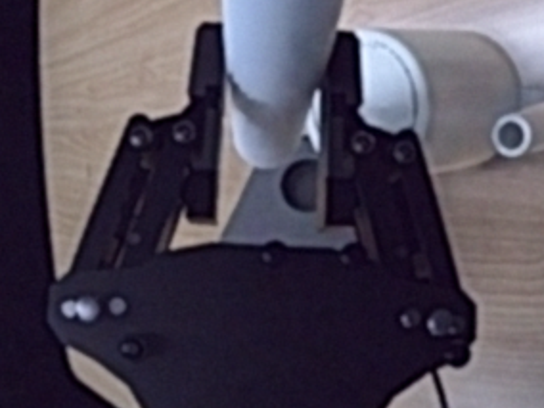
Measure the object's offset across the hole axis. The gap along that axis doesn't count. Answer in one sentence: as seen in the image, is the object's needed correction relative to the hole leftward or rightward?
Its needed correction is rightward.
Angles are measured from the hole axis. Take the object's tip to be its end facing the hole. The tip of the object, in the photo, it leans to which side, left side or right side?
left
